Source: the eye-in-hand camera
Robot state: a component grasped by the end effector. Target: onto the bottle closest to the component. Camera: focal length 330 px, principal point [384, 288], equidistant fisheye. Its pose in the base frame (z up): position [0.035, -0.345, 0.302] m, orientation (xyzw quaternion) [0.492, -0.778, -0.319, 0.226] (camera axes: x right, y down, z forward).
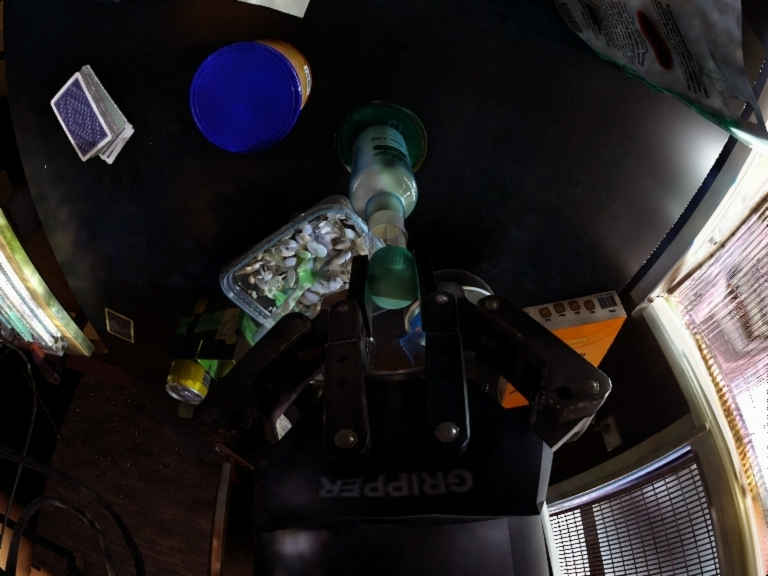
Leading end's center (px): [392, 266]
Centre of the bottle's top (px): [388, 257]
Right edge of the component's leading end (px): [415, 264]
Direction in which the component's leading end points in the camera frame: [0.00, -0.58, 0.81]
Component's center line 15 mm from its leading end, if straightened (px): [393, 286]
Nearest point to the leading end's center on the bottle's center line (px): [388, 266]
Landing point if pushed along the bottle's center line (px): [391, 257]
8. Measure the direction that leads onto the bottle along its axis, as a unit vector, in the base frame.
[0.00, 0.00, -1.00]
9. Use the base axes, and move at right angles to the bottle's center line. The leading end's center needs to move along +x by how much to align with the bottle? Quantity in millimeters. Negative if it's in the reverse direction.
0.8
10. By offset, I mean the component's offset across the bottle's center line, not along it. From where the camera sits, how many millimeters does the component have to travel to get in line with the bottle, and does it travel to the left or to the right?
1.7 mm, to the left
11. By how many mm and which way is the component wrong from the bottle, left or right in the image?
1.7 mm right
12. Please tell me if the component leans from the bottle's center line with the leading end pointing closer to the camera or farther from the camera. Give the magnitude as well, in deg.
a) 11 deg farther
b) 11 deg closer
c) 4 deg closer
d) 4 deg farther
a
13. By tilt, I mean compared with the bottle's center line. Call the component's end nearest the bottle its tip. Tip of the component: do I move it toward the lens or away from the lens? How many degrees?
Toward the lens, 11°
